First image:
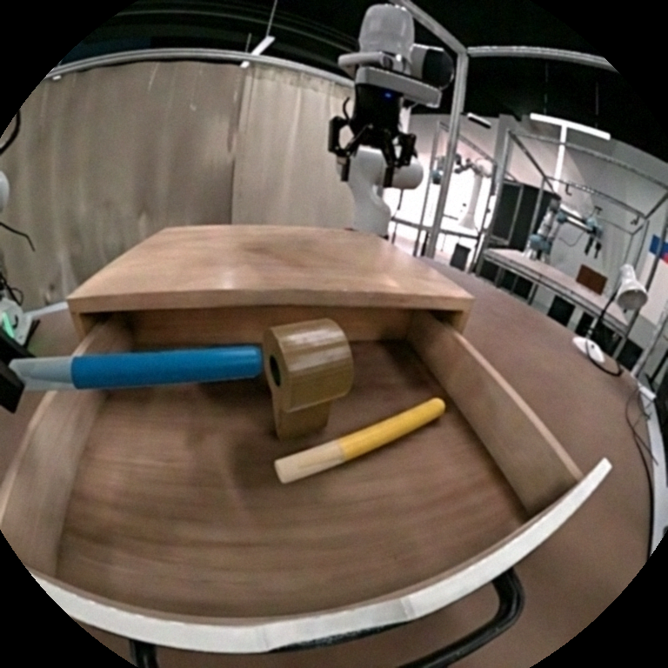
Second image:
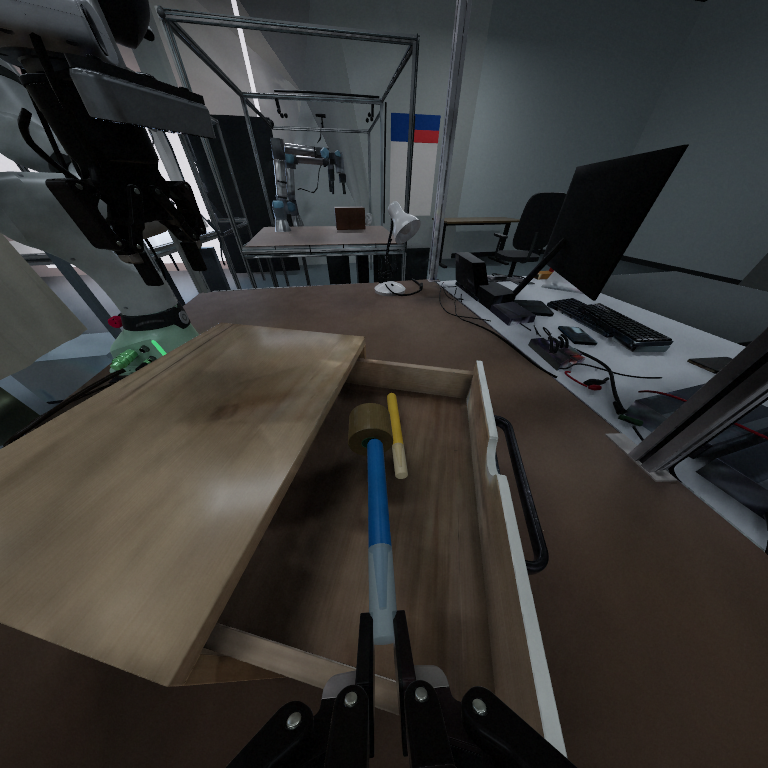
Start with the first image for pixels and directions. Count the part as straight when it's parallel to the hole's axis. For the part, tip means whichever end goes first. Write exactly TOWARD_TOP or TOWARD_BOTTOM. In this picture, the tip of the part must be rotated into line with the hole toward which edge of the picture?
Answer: TOWARD_TOP
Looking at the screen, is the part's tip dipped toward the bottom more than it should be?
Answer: Yes
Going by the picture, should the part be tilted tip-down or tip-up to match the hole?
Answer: tip-up
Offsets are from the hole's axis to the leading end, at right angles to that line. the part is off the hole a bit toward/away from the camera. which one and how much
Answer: toward, 10.8 mm
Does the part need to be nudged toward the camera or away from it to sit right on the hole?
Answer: Away from it
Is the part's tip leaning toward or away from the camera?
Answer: It's leaning away from the camera.
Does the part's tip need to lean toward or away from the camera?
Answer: It needs to lean toward the camera.
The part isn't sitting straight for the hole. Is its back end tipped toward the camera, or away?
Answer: Toward
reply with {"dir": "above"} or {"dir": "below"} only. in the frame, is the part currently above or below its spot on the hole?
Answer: {"dir": "above"}
